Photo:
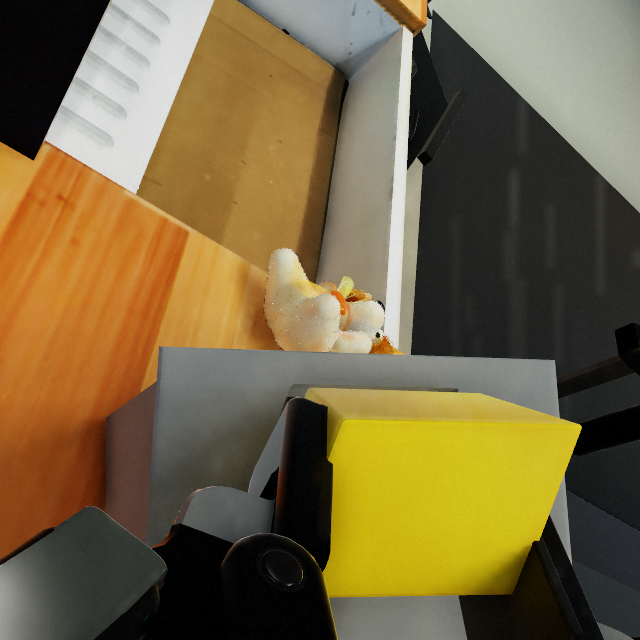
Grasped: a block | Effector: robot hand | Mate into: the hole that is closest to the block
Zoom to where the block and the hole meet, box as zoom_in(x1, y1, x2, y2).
zoom_in(170, 240, 540, 610)
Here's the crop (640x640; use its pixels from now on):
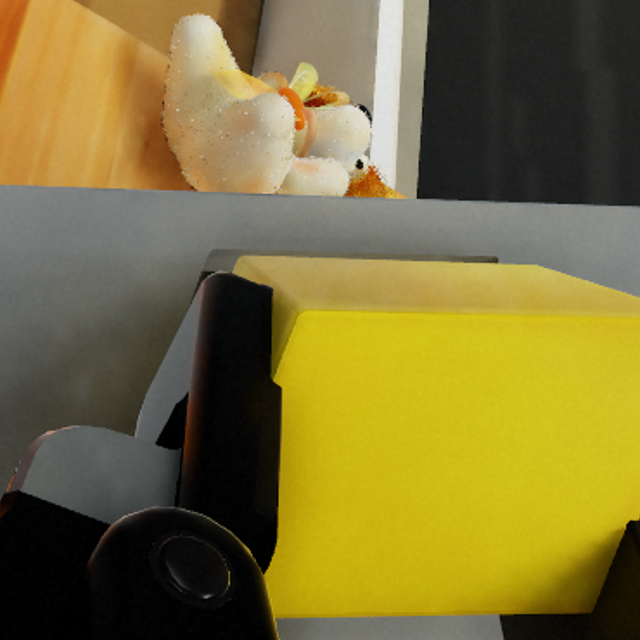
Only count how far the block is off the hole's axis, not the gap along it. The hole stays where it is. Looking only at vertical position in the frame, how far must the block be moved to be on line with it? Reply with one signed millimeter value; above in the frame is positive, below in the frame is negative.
+1.2 mm
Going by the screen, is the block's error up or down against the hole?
The error is down on the screen.
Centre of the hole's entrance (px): (323, 358)
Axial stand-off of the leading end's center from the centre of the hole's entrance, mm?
Hard to tell when looking along the axis: about 3 to 18 mm. A side view would settle it.
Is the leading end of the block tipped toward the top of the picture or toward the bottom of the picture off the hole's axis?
Up
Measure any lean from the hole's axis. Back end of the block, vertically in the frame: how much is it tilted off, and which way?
14°, down
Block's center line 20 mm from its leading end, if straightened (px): (393, 360)
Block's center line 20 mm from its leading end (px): (394, 407)
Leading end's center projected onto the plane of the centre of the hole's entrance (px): (340, 368)
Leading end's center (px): (350, 366)
